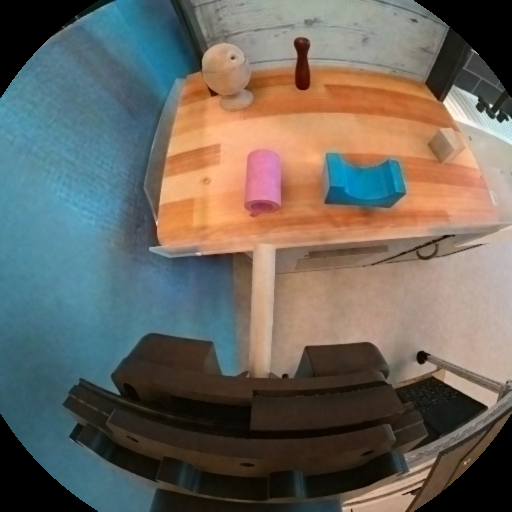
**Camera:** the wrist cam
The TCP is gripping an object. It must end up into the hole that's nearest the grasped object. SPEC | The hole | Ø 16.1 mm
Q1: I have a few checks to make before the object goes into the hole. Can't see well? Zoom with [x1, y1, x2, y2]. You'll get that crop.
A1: [170, 190, 350, 370]
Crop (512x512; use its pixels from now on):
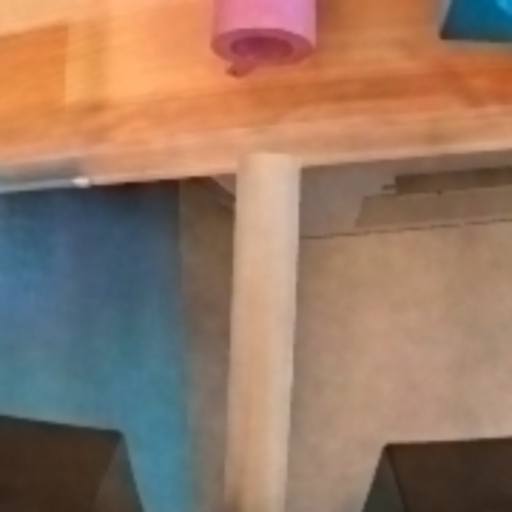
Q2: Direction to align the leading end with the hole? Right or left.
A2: Left
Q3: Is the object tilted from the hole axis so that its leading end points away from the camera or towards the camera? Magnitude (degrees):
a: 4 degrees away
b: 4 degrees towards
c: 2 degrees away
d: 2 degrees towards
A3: b
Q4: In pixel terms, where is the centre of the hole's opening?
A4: (262, 48)
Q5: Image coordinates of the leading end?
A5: (269, 156)
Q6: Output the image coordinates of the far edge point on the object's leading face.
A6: (268, 160)
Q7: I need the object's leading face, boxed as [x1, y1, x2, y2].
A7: [237, 151, 300, 160]
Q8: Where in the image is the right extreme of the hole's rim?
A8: (294, 49)
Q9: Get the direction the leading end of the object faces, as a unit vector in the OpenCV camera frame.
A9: [0.04, -1.00, 0.08]
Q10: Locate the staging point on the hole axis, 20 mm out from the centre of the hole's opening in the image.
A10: (259, 124)
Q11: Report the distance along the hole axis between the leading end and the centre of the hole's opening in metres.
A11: 0.0276 m
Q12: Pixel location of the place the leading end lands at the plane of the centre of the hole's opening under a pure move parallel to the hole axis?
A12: (272, 49)
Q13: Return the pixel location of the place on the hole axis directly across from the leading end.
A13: (258, 155)
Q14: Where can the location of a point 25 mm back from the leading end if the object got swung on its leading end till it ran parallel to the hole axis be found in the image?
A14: (265, 261)
